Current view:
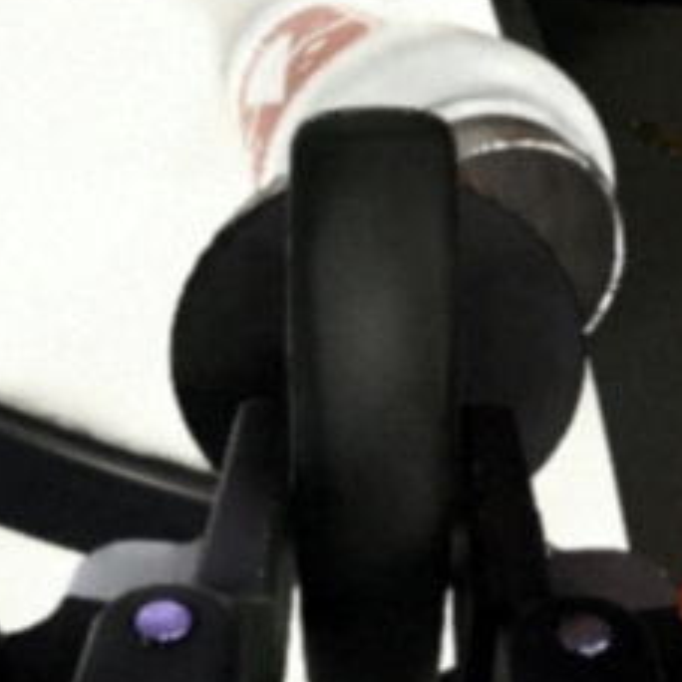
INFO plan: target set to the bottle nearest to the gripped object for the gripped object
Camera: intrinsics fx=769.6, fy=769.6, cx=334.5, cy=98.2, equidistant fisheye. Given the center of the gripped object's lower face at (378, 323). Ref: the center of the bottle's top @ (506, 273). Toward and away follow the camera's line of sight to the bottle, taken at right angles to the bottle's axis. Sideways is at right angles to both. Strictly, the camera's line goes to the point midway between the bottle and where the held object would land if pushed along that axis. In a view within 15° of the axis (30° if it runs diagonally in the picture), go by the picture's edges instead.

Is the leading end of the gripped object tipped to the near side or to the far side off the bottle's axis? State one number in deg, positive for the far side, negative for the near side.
12

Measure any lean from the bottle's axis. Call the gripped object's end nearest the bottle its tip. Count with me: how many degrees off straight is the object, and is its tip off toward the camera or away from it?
12 degrees, away from the camera.

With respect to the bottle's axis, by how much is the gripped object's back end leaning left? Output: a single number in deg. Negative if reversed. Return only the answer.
9
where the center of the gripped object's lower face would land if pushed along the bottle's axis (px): (366, 300)
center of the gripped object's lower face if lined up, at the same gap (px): (526, 293)
